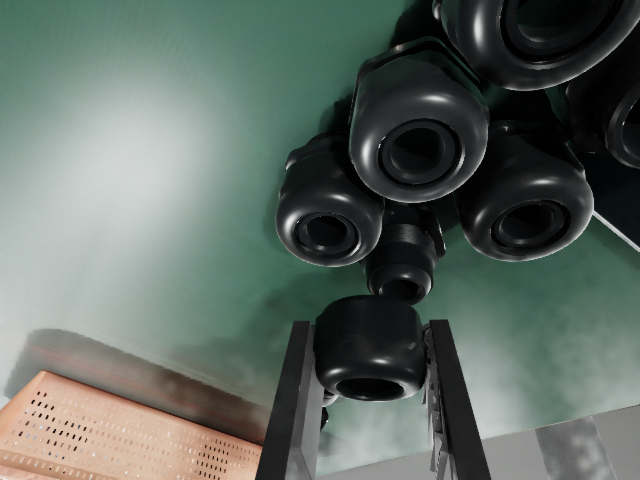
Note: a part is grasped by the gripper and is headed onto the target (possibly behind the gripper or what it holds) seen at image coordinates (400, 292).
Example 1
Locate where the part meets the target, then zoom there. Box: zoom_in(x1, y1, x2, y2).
zoom_in(290, 230, 460, 400)
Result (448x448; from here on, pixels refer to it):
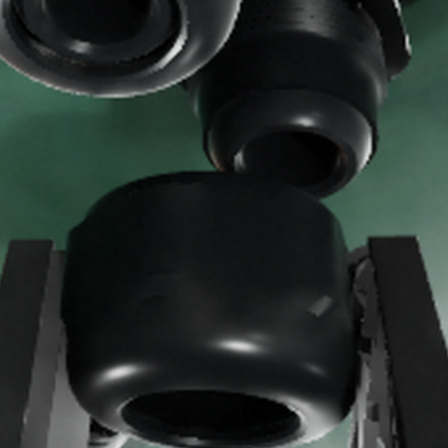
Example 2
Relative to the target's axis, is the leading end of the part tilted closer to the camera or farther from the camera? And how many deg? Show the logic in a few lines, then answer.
If it were straight, the part would be seen about 57° from end-on
It's seen about 63° from end-on
Its rear end leans 63 - 57 = 6° farther from the camera, so its leading end points closer to the camera
Answer: Closer, 6°
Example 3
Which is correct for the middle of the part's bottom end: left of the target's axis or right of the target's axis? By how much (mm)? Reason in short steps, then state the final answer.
Leading end at (209, 236), target at (290, 165)
Gap along the axis ≈ 13.1 mm
Pushed straight on, it lands at (210, 164)
Its miss has a component of 79.9 px left
Scale that way ≈ 6.53 px/mm
Offset = 79.9 / 6.53 = 12.2 mm
Answer: Left, 12.2 mm
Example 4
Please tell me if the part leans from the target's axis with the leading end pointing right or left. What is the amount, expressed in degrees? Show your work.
Leading end at (209, 236)
20 mm back along its center line: (209, 372)
If it were straight, that would be at (207, 365)
The difference has a component of 1.1 px right
At about 7.59 px/mm, that's 1.1 / 7.59 = 0.1 mm
Its rear end leans asin(0.1 / 20) = 0° that way
Answer: 0°
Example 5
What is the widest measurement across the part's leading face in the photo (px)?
263 px
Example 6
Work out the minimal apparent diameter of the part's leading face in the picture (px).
122 px
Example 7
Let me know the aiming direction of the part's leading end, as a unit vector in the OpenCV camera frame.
[0.08, -0.77, 0.63]
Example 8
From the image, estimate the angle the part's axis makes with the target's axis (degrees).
6°
